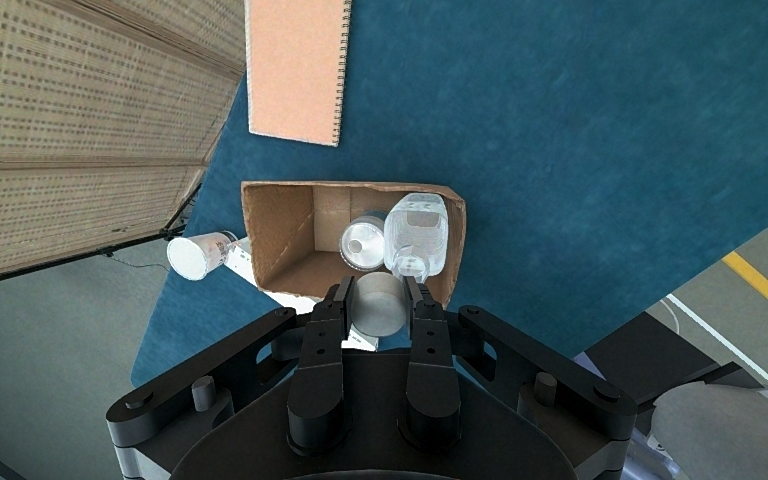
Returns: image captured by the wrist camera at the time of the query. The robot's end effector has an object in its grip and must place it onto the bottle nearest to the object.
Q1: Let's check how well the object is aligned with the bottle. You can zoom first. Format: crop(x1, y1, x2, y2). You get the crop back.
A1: crop(310, 210, 460, 360)
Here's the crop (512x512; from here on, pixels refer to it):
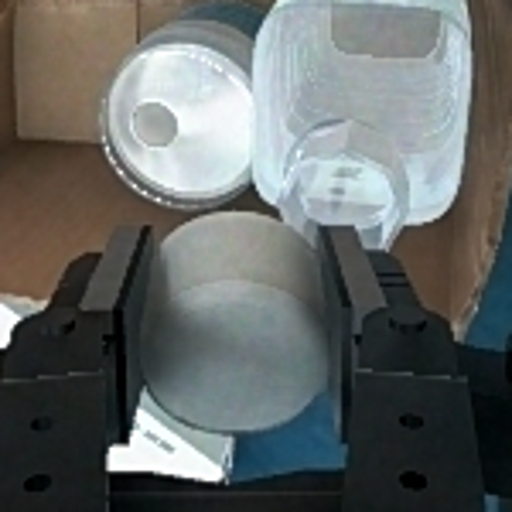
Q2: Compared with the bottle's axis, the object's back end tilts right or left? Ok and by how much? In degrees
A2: 13.6° right
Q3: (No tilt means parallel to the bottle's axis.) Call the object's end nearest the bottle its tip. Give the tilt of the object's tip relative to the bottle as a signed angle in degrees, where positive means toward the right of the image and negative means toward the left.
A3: -13.6°
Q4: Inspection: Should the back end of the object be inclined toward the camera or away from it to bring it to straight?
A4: The back end should be inclined 4.5° toward the camera.
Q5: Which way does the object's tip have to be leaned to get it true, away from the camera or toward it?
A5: Away
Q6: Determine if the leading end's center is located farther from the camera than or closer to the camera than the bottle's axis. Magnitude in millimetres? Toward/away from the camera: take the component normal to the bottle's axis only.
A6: 10.4 mm farther
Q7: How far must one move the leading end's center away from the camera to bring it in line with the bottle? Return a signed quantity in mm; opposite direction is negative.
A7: -10.4
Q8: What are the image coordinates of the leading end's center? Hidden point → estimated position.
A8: (235, 285)
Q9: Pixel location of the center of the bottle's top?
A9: (341, 209)
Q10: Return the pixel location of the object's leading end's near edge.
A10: (260, 213)
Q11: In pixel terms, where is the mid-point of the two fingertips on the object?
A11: (235, 288)
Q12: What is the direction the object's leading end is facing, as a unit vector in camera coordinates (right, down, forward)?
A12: [-0.01, -0.43, 0.90]
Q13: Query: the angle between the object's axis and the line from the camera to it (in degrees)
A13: 38.0
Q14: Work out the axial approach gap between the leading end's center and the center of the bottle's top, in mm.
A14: 23.1
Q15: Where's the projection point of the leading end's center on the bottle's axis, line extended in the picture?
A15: (327, 264)
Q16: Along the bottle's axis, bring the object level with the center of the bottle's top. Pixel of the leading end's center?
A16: (259, 229)
